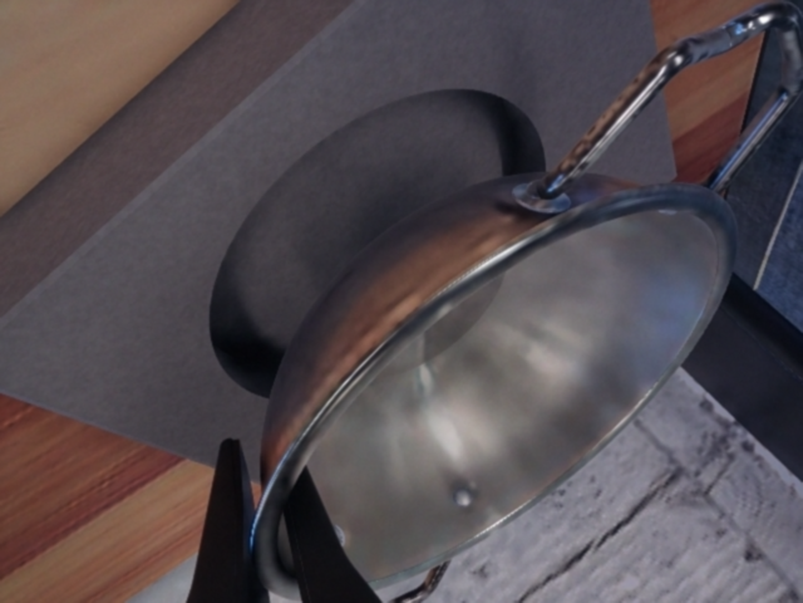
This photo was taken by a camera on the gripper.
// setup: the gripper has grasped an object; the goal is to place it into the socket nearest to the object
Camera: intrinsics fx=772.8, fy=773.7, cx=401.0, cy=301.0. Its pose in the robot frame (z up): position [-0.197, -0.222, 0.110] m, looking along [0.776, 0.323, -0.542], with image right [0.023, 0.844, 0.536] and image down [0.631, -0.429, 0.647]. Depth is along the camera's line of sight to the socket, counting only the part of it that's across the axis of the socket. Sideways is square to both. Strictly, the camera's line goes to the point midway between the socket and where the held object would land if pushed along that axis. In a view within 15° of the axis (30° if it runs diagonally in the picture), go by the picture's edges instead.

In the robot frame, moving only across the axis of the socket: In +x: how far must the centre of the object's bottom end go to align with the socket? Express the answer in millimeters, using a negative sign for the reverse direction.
3
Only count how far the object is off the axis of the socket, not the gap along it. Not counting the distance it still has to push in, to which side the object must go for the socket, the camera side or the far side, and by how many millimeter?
To the far side, 4 mm.
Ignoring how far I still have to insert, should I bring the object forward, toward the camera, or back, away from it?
I should bring it back.
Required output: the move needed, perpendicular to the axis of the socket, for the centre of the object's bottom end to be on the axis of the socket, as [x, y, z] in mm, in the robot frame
[3.4, 1.9, 0.0]
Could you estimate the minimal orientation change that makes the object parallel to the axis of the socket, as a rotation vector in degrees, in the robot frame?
[-1, -1, 0]
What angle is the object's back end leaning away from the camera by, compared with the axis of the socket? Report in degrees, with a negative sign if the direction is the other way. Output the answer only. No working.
0.4
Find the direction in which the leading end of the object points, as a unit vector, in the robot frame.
[-0.01, 0.01, -1.00]
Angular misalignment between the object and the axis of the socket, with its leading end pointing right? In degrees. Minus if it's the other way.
0.8
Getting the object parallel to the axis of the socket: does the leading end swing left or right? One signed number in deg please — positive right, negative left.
-0.8
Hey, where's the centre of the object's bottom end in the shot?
(424, 305)
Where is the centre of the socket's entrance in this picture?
(392, 264)
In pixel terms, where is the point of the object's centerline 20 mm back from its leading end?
(485, 380)
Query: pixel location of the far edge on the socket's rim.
(452, 335)
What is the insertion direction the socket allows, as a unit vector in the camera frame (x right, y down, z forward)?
[-0.54, -0.65, 0.54]
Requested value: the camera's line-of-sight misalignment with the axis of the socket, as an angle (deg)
54.7
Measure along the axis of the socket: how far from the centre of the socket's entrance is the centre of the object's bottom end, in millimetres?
15 mm
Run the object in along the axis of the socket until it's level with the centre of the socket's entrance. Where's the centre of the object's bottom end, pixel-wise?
(383, 257)
